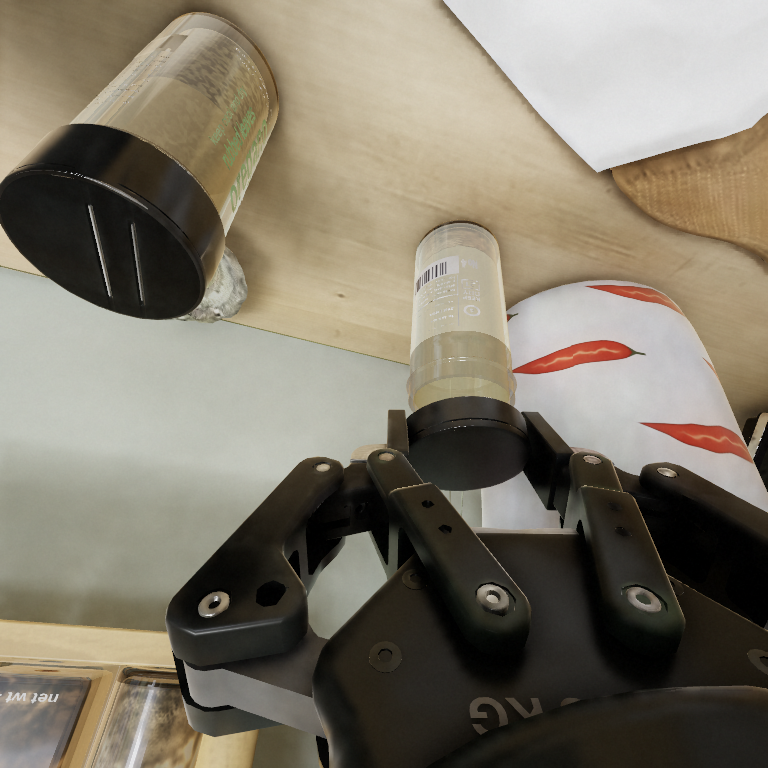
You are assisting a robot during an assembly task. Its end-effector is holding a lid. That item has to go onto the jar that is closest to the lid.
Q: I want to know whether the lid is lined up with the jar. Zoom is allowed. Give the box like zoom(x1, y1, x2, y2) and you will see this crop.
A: zoom(380, 300, 600, 520)
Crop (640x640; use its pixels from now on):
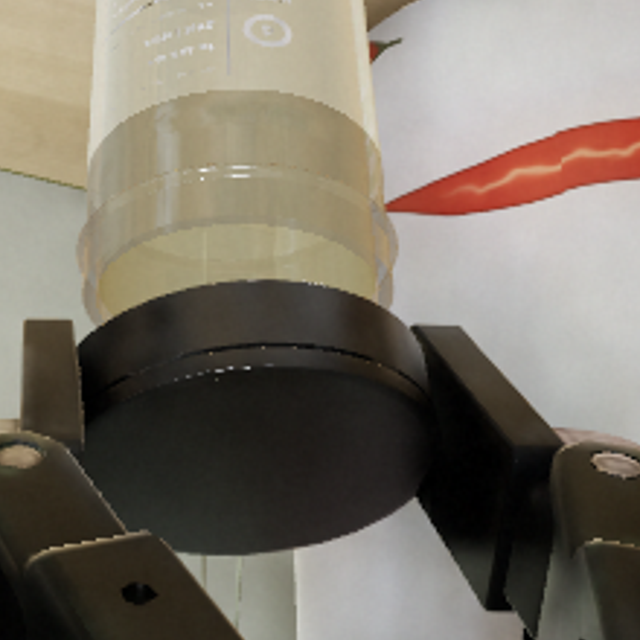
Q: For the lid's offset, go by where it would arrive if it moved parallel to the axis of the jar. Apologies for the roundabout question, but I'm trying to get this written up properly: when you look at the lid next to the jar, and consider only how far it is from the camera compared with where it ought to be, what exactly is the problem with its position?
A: It's too close to the camera
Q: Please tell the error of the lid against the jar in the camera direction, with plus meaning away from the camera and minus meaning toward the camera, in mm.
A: -3.4 mm
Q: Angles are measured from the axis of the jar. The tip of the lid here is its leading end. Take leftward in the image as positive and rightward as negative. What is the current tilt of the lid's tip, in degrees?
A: 5°
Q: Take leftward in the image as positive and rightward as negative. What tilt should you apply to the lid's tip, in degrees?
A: -5°
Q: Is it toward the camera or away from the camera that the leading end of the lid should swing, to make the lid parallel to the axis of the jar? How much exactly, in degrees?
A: toward, 7°
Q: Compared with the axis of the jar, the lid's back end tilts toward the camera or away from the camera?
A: toward
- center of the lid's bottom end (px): (235, 391)
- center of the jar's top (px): (234, 301)
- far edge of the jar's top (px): (236, 371)
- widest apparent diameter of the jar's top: 312 px
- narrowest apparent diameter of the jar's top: 154 px
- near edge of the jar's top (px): (232, 214)
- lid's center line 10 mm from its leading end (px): (244, 454)
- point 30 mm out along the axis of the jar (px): (239, 492)
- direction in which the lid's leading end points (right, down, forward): [0.01, -0.76, 0.65]
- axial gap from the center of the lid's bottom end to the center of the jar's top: 16.4 mm
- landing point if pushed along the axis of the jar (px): (233, 290)
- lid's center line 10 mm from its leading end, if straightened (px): (237, 458)
